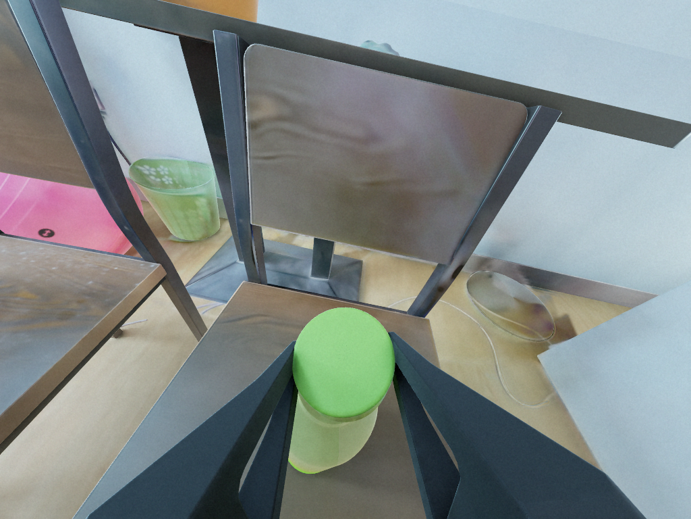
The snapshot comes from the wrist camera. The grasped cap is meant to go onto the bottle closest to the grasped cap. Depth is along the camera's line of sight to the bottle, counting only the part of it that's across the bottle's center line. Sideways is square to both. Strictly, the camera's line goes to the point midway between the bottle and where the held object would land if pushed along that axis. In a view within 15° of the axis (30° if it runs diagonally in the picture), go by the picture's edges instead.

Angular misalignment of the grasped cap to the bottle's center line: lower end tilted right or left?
Right
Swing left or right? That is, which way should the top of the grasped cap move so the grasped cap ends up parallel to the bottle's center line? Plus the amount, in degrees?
10 deg right
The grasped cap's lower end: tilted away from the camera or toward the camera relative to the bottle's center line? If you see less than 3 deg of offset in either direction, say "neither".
Away
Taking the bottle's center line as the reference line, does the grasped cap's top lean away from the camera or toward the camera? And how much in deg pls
9 deg toward
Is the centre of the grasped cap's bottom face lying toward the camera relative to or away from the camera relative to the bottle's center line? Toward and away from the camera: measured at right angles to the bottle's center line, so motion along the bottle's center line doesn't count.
Away
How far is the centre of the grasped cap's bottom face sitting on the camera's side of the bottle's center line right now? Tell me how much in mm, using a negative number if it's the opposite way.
-5
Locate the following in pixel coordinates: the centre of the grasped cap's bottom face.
(345, 366)
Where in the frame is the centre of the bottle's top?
(335, 376)
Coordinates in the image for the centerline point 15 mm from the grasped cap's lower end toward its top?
(343, 357)
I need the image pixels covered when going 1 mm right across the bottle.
1.9
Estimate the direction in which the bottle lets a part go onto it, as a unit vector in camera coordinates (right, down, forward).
[-0.17, 0.72, 0.68]
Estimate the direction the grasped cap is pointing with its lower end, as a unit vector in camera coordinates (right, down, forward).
[0.05, 0.68, 0.73]
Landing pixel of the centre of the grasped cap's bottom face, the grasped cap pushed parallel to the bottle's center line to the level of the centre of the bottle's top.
(343, 369)
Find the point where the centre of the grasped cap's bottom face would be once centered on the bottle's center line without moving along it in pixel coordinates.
(336, 372)
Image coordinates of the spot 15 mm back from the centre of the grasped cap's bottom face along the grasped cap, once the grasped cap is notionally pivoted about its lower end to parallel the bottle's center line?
(350, 355)
